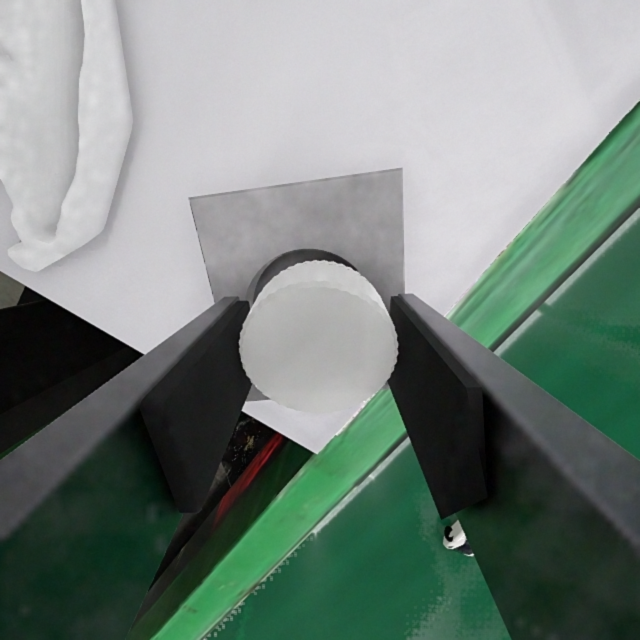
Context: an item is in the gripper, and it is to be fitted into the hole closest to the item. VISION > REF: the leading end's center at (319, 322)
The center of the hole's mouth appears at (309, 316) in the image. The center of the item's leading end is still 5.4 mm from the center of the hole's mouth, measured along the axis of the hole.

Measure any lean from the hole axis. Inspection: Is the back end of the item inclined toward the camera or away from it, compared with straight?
The back end is inclined 9° away from the camera.

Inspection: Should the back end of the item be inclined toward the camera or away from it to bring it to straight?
The back end should be inclined 9° toward the camera.
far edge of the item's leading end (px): (310, 372)
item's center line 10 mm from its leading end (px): (318, 339)
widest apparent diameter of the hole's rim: 132 px
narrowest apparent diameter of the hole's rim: 126 px
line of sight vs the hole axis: 17 deg
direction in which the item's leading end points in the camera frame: [0.01, -0.46, 0.89]
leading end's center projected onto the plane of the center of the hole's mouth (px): (319, 317)
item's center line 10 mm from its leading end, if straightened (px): (318, 334)
